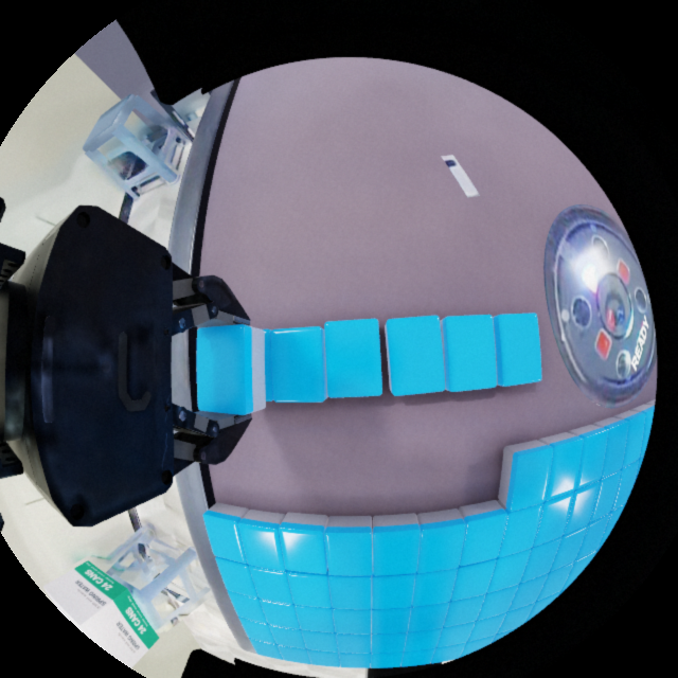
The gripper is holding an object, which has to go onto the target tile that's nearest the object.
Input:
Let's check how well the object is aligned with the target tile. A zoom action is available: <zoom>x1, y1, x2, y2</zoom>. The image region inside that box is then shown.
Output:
<zoom>170, 290, 330, 450</zoom>
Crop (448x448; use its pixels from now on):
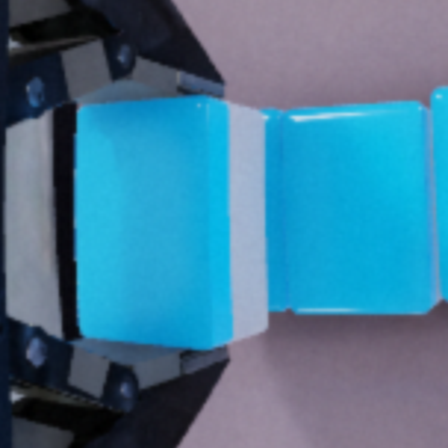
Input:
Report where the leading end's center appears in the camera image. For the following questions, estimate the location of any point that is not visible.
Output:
(201, 221)
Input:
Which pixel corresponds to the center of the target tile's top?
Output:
(216, 211)
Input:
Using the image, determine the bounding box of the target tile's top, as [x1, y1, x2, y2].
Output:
[155, 107, 286, 313]
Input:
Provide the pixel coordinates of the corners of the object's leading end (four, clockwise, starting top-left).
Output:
(141, 118), (267, 109), (271, 332), (144, 322)
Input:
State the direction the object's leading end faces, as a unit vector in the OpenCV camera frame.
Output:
[0.19, 0.09, 0.98]
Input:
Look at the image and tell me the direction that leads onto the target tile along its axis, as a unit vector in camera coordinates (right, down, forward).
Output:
[0.12, 0.08, 0.99]
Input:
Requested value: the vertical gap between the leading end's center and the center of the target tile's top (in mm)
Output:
12.7 mm
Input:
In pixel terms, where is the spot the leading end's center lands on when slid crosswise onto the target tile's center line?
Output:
(193, 212)
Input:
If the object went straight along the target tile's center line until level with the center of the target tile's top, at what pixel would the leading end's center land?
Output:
(223, 219)
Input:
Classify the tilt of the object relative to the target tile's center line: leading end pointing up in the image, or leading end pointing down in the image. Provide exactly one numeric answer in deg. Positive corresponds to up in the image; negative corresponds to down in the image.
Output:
-1
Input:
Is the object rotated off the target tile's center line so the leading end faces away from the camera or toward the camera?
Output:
Toward
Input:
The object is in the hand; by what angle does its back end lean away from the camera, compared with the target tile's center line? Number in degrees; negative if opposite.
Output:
4
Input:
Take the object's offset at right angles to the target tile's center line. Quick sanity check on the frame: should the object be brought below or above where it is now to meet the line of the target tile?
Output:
Above
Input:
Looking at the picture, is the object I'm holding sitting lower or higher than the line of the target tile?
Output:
lower
